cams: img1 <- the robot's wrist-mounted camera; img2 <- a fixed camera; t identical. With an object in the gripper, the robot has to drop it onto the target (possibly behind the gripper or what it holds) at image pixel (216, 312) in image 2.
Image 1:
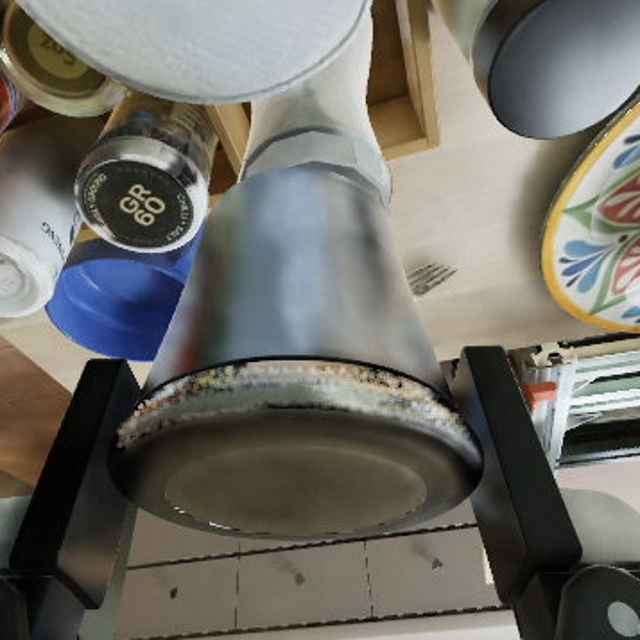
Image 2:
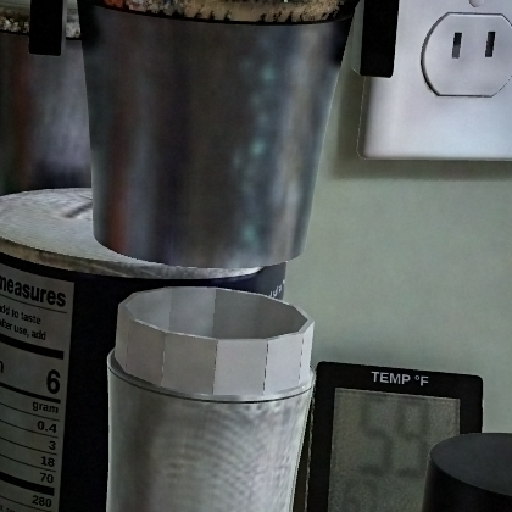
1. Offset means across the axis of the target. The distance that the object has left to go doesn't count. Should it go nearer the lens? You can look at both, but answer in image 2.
Yes

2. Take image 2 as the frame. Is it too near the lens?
No

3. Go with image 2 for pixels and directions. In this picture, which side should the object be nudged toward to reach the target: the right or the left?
It should be nudged toward the right.

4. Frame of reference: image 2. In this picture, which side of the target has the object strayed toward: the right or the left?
It has strayed toward the left.

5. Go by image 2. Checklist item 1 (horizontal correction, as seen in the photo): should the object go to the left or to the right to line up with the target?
Right

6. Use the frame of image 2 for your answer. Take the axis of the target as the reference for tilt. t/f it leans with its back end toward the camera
true
